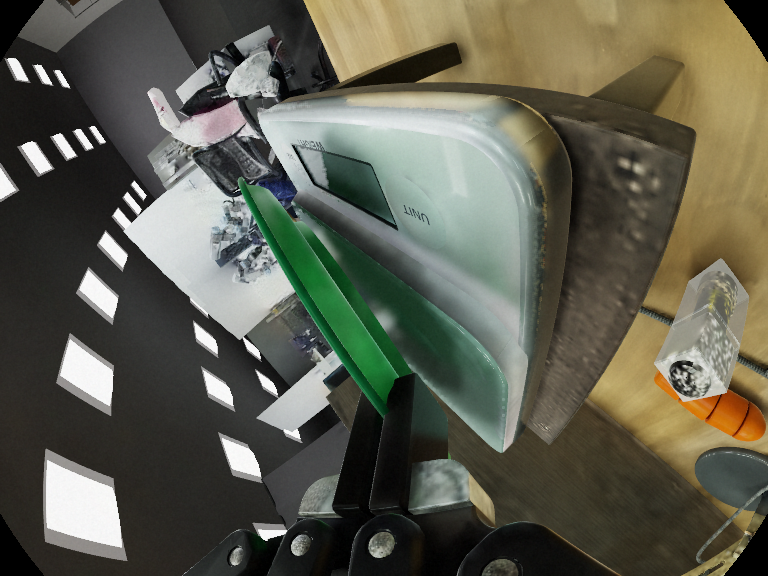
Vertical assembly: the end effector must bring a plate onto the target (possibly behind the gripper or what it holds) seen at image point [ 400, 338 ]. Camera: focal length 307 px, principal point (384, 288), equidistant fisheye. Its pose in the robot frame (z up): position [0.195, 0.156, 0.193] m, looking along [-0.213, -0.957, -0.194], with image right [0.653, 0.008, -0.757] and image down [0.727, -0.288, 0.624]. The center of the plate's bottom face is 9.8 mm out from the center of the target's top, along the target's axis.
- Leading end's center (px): (363, 320)
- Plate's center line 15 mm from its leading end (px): (339, 336)
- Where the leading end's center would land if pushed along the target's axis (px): (377, 307)
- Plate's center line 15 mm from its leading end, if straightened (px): (340, 338)

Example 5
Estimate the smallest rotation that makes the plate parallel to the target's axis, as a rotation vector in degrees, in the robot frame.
[0, 5, 0]

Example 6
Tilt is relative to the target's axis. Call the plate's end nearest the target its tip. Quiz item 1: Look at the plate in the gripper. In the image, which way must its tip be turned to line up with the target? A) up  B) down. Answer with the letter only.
A

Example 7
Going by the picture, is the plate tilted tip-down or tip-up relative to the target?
tip-down

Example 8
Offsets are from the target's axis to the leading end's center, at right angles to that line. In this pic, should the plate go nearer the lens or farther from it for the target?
Farther

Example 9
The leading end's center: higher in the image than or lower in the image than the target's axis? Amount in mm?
Higher, 20.4 mm

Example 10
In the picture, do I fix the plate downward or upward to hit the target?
Fix it downward in the picture.

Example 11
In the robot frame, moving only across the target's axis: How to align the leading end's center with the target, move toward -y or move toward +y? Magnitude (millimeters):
Hard to tell from this view: probably between 27.0 mm -y and 10.0 mm -y. A closer look or another angle would help.

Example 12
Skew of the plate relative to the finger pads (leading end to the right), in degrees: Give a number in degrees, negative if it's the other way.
59

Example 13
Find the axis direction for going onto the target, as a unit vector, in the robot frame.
[0.00, 0.00, -1.00]

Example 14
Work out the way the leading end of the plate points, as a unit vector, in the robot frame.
[0.09, -0.01, -1.00]
